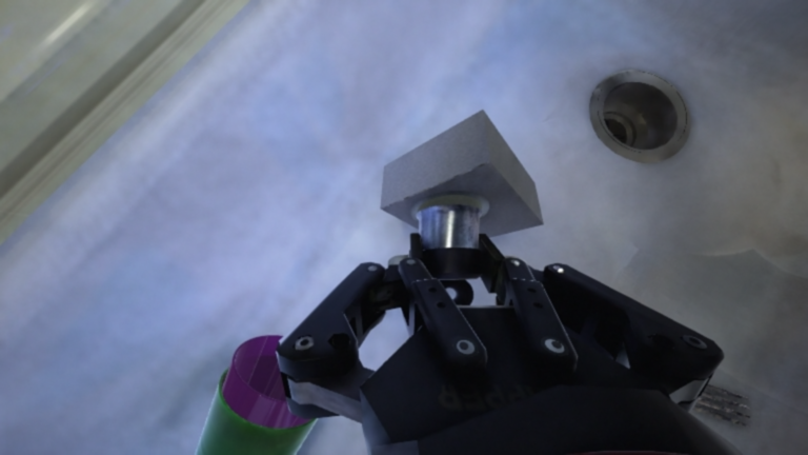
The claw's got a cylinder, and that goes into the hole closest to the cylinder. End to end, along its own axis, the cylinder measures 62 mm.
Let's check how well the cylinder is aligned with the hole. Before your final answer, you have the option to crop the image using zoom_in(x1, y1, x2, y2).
zoom_in(380, 150, 560, 330)
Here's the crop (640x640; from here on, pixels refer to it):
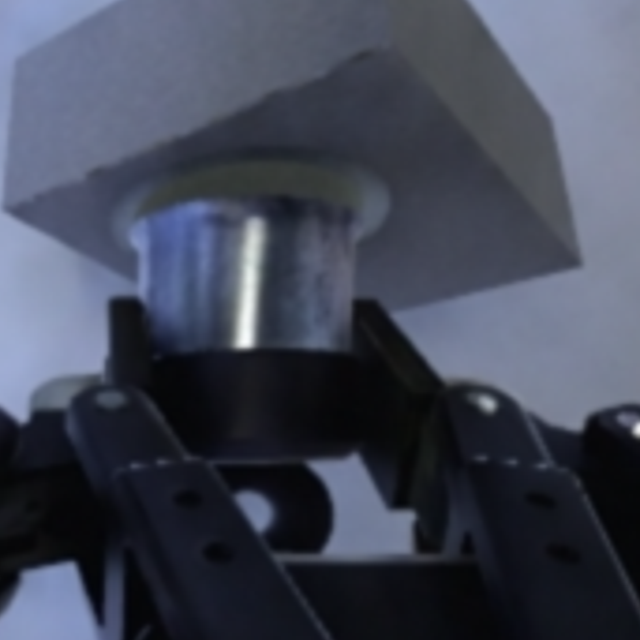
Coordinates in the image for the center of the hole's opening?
(246, 221)
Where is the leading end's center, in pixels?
(244, 231)
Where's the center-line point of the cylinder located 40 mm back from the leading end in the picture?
(247, 452)
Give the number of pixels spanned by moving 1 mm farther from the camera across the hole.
2.5
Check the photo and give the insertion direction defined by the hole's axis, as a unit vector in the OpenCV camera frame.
[0.04, -0.90, 0.43]
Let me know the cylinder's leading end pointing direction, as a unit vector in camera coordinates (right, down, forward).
[0.03, -0.97, 0.24]
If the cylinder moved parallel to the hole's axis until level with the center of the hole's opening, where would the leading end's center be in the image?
(243, 205)
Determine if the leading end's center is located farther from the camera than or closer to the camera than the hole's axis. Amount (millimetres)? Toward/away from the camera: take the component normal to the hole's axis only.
Closer, 6 mm
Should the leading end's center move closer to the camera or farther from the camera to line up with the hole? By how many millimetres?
Farther, 6 mm
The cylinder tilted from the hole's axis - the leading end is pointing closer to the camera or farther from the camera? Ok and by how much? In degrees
Closer, 11.3°
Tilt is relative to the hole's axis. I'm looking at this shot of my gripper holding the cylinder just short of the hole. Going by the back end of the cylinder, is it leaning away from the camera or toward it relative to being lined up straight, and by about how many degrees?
Away from the camera, 11.3°
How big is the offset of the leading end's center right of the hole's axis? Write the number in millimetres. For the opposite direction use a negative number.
0
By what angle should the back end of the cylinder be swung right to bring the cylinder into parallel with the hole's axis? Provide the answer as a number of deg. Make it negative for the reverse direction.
1.4
